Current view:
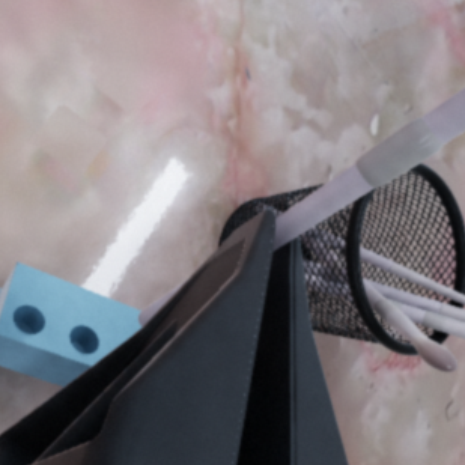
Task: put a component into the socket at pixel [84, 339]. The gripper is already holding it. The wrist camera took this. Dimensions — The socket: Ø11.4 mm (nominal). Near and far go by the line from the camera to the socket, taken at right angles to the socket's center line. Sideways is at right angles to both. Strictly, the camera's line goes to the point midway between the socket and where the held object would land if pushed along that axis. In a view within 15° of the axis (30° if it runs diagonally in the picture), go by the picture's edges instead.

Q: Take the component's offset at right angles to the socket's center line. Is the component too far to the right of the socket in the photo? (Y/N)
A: Y

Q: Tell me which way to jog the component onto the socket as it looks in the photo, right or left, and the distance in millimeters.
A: Left, 10 millimeters

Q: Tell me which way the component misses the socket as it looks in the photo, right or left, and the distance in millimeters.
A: Right, 10 millimeters

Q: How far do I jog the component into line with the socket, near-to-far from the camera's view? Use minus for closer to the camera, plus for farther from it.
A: +2 mm

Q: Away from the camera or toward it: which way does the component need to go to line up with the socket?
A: away

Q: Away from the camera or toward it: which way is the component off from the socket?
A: toward

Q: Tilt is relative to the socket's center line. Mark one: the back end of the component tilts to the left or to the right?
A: right
